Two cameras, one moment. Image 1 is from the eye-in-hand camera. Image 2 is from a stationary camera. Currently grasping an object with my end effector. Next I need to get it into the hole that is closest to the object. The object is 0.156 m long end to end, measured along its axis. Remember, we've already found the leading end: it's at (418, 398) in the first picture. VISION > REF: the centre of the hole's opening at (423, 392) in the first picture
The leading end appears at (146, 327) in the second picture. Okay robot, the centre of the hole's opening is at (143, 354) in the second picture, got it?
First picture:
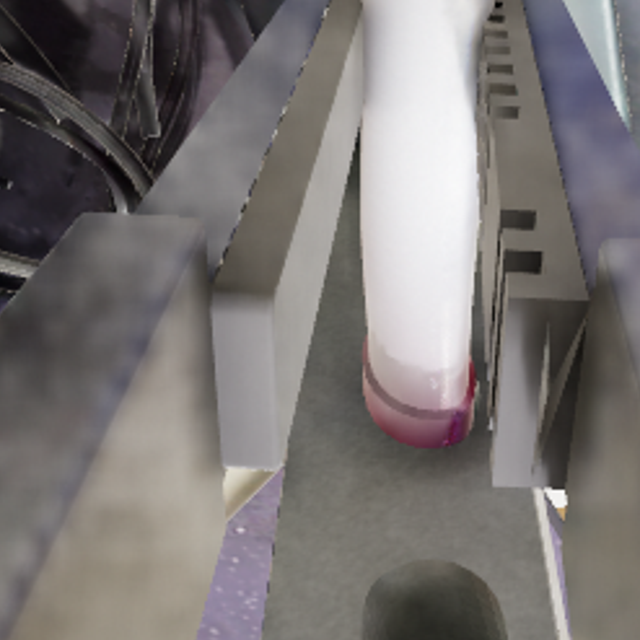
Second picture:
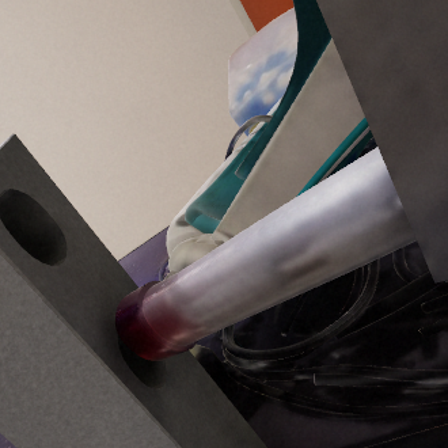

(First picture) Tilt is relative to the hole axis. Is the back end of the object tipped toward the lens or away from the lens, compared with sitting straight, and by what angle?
Toward the lens, 12°
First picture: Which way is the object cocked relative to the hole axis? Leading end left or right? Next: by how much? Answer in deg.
left, 11°
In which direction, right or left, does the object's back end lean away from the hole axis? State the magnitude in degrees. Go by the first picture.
right, 11°
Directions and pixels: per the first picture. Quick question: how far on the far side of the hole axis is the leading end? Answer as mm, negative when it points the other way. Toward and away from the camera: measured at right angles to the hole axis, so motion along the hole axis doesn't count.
-5
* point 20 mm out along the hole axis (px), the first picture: (391, 279)
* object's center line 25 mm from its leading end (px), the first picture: (423, 265)
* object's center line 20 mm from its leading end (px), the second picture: (228, 284)
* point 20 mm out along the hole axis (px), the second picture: (233, 313)
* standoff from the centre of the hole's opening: 4 mm
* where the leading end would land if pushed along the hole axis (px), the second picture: (128, 336)
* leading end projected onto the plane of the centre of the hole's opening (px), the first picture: (424, 421)
